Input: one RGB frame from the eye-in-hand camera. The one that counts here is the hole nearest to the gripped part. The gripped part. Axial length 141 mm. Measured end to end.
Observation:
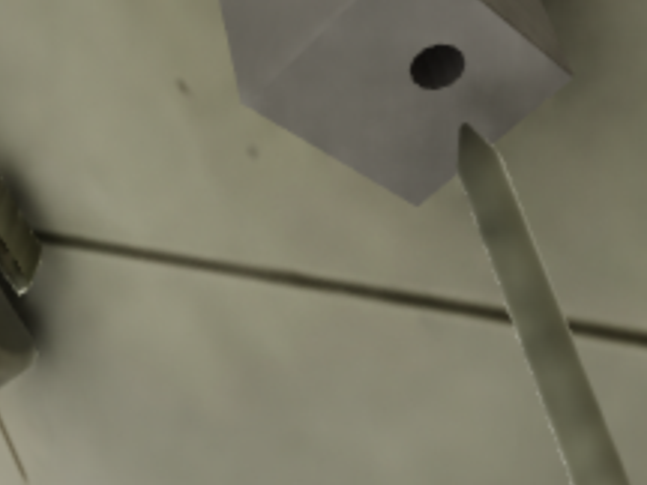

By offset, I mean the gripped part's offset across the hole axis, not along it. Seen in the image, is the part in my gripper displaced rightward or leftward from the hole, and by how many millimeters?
Rightward, 0.6 mm
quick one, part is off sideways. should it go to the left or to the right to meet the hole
to the left
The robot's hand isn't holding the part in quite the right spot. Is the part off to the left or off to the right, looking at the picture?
It's off to the right.
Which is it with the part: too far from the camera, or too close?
Too far from the camera, 3.2 mm.
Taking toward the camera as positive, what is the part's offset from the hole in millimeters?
-3.2 mm
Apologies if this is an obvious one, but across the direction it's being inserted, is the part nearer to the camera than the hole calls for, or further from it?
further
